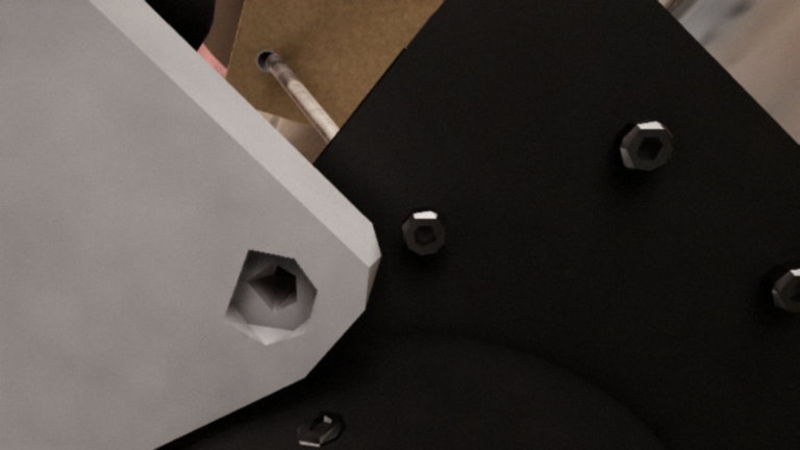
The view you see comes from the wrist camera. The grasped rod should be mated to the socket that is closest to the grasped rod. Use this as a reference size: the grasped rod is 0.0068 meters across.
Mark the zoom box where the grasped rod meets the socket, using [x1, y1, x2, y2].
[210, 0, 320, 110]
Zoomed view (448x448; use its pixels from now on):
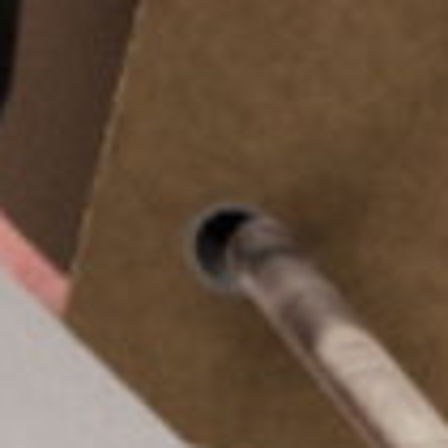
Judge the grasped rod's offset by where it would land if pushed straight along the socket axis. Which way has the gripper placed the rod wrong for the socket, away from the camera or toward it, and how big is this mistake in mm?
Toward the camera, 1.5 mm.
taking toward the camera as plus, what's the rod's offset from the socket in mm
+1.5 mm
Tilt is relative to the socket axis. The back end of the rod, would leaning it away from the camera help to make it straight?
No
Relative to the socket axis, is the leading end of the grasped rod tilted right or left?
left
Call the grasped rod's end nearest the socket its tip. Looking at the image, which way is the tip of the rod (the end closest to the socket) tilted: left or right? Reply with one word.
left
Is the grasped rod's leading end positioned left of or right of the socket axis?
right
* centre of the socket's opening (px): [236, 250]
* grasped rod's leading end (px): [257, 250]
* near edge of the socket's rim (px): [240, 210]
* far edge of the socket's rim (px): [231, 288]
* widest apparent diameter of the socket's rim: 85 px
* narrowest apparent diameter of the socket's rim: 75 px
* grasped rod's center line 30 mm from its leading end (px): [383, 404]
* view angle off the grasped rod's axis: 35°
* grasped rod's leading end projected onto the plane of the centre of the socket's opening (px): [258, 240]
